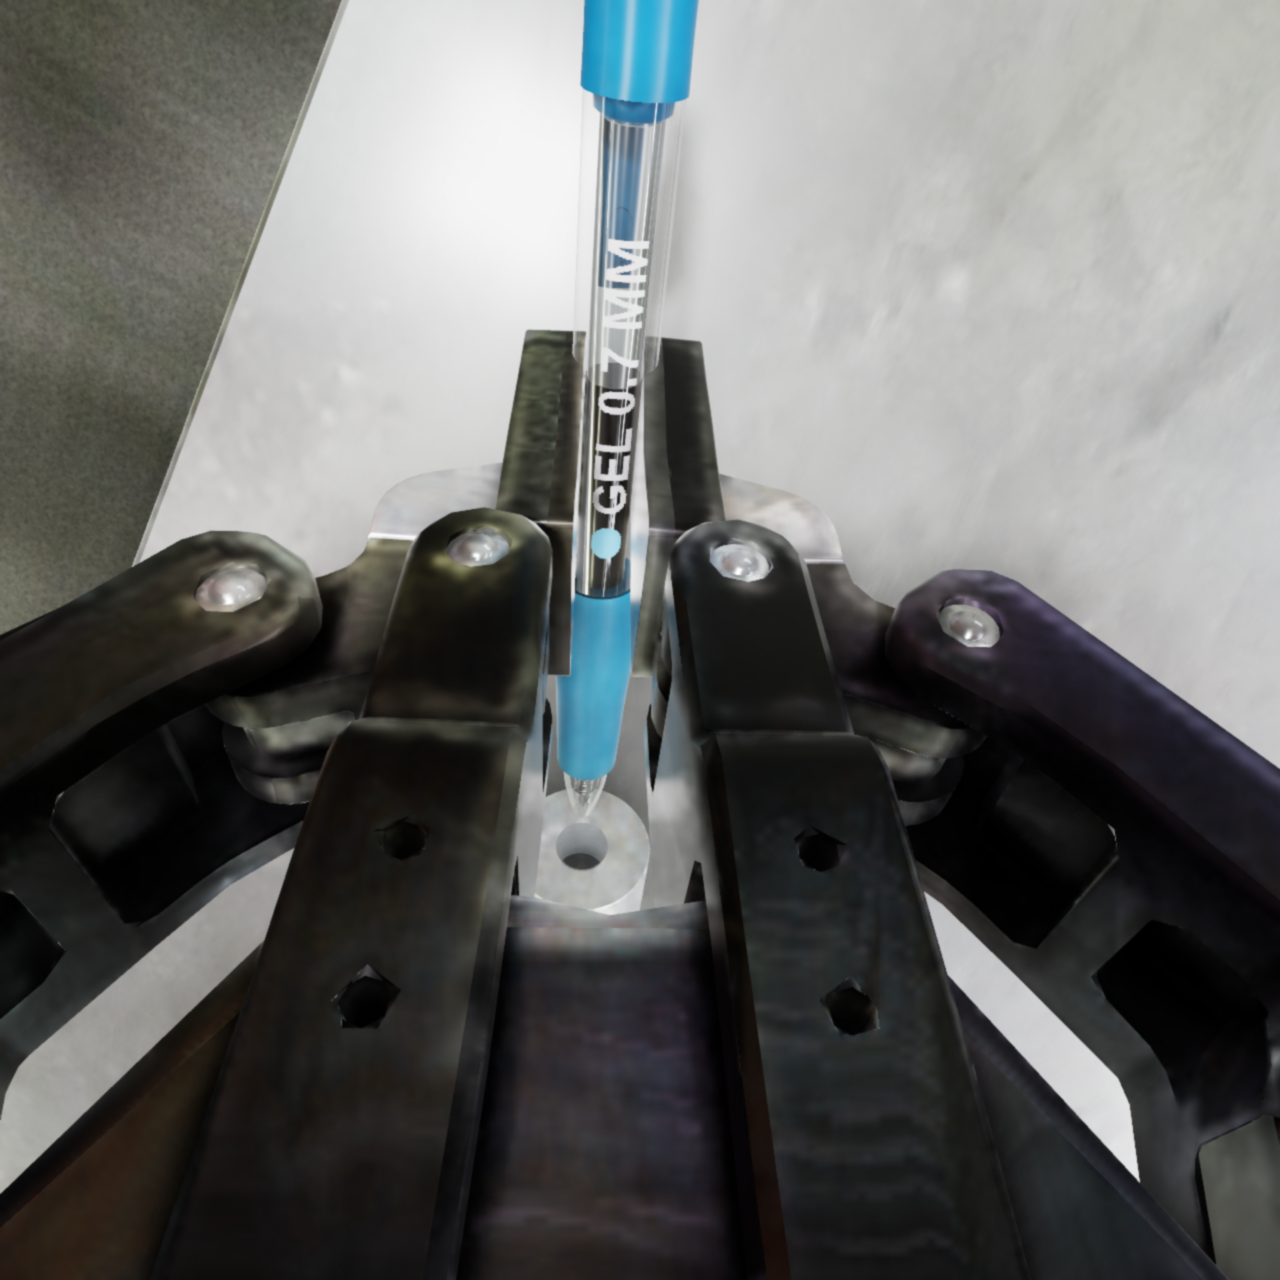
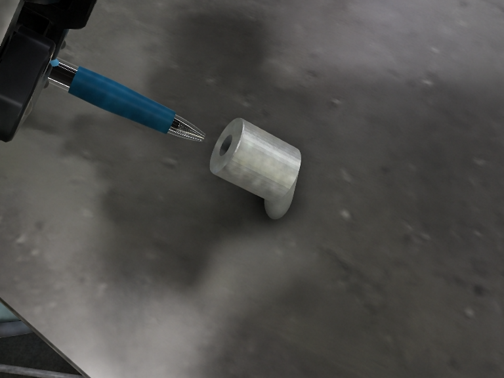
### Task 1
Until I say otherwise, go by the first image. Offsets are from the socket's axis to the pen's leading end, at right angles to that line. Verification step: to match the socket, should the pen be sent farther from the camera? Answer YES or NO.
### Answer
NO
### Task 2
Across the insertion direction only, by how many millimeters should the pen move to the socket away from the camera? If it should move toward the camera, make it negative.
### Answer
-2.5 mm
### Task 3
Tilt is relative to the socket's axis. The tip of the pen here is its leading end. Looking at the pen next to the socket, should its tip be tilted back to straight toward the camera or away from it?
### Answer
Its tip should be tilted back away from the camera.
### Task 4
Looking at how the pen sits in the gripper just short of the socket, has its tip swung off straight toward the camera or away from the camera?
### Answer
Its tip has swung 7° toward the camera.
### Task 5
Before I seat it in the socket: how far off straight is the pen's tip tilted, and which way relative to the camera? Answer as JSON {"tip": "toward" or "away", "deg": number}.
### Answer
{"tip": "toward", "deg": 7}
